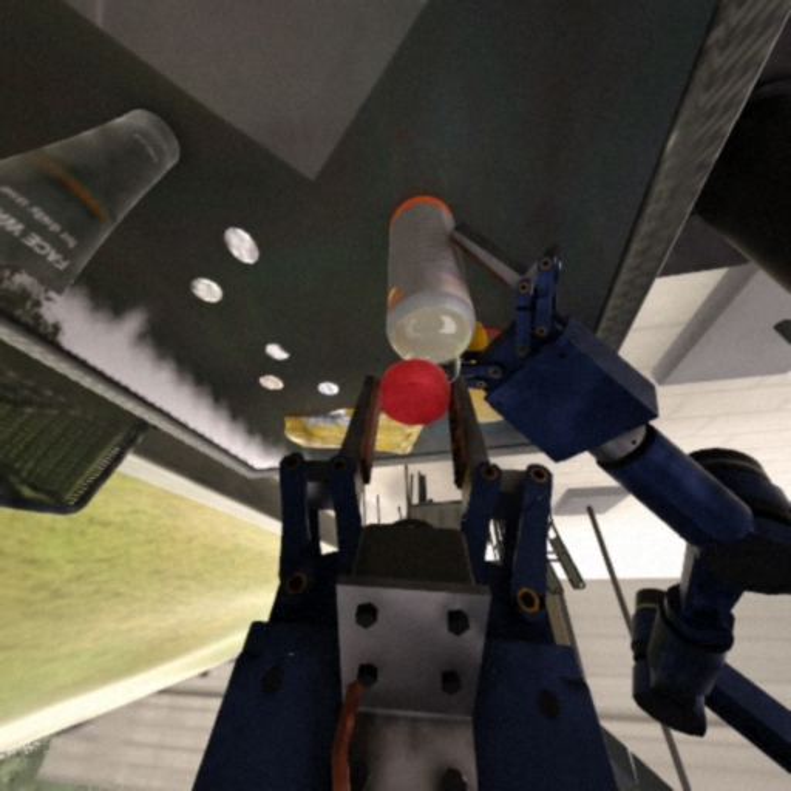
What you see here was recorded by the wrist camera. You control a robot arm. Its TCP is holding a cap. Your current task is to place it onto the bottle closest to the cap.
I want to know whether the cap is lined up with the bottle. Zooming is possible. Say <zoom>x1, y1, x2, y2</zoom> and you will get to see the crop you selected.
<zoom>350, 290, 510, 450</zoom>
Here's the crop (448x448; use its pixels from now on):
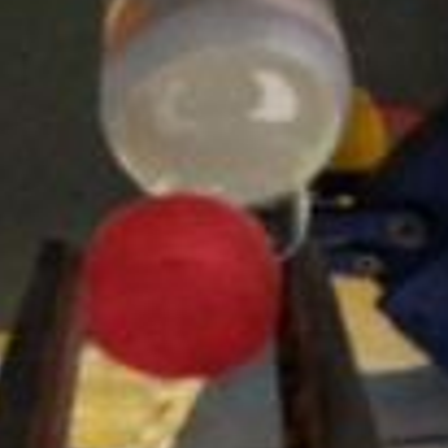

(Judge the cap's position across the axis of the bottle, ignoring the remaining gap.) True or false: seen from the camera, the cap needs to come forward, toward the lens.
False

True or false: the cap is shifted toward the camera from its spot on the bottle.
True

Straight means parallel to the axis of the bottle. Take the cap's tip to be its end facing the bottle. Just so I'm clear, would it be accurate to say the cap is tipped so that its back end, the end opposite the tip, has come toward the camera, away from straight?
Yes

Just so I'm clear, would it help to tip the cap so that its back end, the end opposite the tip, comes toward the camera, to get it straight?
No

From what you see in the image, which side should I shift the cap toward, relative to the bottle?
The right

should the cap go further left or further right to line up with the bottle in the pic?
further right

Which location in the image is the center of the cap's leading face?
[181, 258]

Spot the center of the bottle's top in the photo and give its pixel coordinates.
[235, 231]

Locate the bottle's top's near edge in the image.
[234, 183]

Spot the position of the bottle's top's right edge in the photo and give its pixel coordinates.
[306, 226]

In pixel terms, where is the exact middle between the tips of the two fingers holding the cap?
[179, 288]

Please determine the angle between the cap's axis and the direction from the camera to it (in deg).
45

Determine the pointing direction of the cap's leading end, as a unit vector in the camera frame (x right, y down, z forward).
[0.06, -0.73, 0.68]

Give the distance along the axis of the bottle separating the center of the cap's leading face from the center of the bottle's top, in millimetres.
10

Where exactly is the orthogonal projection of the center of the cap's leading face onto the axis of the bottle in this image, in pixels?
[239, 269]

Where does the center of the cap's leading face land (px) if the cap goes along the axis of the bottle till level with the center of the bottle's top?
[179, 220]
